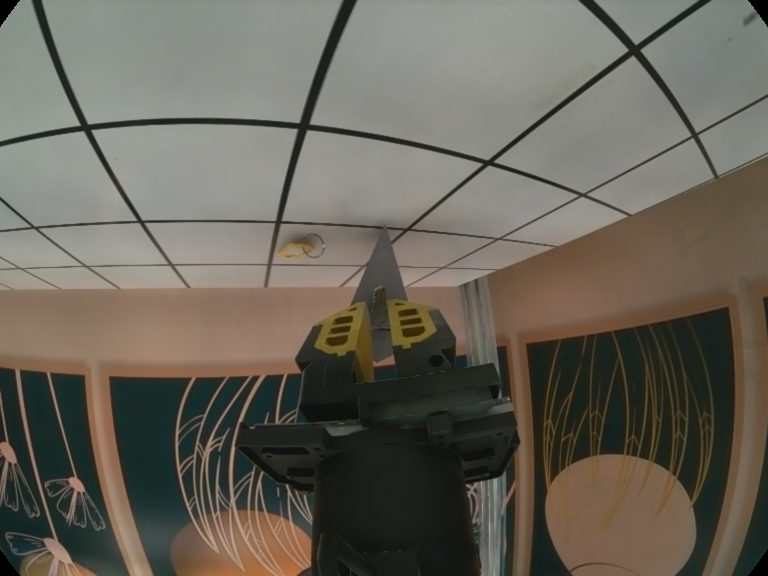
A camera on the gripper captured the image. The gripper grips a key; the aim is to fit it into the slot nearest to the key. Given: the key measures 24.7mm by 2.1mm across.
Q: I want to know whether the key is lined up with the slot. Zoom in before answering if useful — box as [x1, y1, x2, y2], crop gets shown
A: [330, 250, 440, 360]
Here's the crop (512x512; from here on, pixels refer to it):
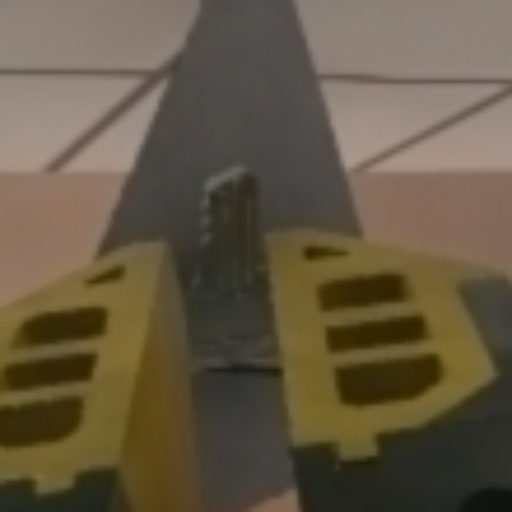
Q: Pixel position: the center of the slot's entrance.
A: [229, 358]
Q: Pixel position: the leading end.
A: [230, 359]
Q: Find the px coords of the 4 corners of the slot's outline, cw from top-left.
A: [139, 339], [321, 350], [319, 377], [137, 367]
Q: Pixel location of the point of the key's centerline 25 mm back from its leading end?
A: [228, 281]
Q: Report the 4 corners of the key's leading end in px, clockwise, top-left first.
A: [158, 364], [298, 340], [301, 353], [161, 378]
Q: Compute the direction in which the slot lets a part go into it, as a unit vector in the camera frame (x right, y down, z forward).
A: [-0.03, 0.21, 0.98]
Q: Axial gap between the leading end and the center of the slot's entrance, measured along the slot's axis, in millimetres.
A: Can't tell exactly when looking along the axis: probably 0 to 15 mm. A look from the side would settle it.
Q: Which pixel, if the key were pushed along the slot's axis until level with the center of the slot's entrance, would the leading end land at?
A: [229, 362]
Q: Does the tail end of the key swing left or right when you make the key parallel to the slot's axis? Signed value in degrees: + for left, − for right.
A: -1
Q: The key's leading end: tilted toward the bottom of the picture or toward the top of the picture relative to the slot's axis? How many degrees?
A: 19° down
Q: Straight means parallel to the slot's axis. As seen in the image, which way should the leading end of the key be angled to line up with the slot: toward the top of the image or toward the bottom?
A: top
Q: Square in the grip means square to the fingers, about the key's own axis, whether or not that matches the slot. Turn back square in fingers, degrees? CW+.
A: +5°
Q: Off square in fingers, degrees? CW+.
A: -5°
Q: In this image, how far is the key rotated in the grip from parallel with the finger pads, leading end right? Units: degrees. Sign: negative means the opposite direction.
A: -6
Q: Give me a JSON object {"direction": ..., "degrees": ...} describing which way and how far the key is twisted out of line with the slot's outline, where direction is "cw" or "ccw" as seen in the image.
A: {"direction": "ccw", "degrees": 14}
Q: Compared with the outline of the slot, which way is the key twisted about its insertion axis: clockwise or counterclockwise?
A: It's twisted counterclockwise.
